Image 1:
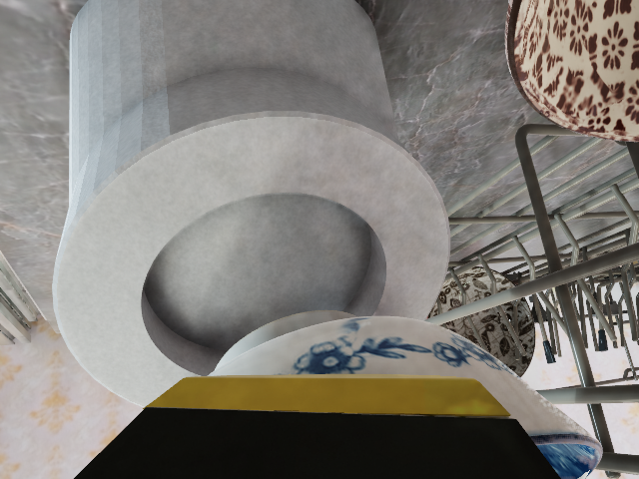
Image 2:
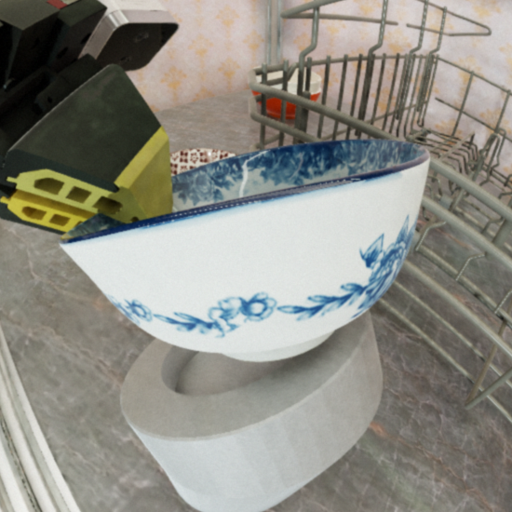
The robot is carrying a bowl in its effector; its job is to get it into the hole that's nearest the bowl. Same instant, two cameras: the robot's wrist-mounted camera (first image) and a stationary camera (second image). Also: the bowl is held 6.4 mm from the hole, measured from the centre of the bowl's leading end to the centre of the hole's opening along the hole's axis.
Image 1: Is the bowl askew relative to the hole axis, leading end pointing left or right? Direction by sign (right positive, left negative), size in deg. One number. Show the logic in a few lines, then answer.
Leading end at (294, 362)
10 mm back along its center line: (304, 391)
If it were straight, that would be at (302, 389)
The difference has a component of 1.6 px right
At about 3.54 px/mm, that's 1.6 / 3.54 = 0.5 mm
Its tail end leans asin(0.5 / 10) = 3° that way, so its leading end points left
=> -3
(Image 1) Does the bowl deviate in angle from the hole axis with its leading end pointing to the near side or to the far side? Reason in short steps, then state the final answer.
Leading end at (294, 362)
10 mm back along its center line: (304, 391)
If it were straight, that would be at (302, 389)
The difference has a component of 3.4 px to the far side
At about 2.14 px/mm, that's 3.4 / 2.14 = 1.6 mm
Its tail end leans asin(1.6 / 10) = 9° that way, so its leading end points to the near side
=> near side
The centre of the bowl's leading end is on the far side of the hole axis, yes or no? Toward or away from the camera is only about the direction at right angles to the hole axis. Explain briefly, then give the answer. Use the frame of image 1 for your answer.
Image 1: leading end at (294, 362), hole at (271, 299)
Image 2: leading end at (274, 321), hole at (235, 337)
Let g be the gap along the axis, d the offset away from image 1's camera, and s the offset to the right in image 1
s ≈ 1.5 mm
In image 1 it looks 19.8 mm out along the axis: 0.69 g + 0.72 d - 0.01 s = 19.8
In image 2 it looks -0.8 mm out along the axis: 0.89 g - 0.33 d + 0.31 s = -0.8
Solving: g = 6.5 mm, d = 21.3 mm
=> yes
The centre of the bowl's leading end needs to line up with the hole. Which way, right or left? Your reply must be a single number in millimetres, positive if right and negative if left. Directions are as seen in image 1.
-1.5
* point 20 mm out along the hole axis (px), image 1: (286, 352)
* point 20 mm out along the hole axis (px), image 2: (215, 296)
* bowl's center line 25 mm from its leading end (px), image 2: (260, 258)
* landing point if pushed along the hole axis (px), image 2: (280, 335)
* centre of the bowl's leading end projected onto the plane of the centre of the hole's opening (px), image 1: (289, 346)
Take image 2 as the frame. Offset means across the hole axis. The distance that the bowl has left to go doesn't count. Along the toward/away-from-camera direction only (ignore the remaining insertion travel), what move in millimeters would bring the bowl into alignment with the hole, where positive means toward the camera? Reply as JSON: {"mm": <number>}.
{"mm": -13.4}
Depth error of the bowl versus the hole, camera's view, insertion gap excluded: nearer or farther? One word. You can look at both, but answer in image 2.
nearer
